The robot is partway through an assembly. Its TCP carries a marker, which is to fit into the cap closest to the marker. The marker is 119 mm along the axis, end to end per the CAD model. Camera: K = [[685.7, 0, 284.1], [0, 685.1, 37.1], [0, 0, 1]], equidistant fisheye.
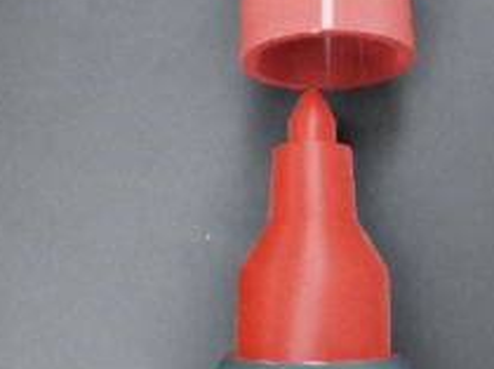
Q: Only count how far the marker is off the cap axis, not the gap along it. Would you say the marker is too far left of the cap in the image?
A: Yes
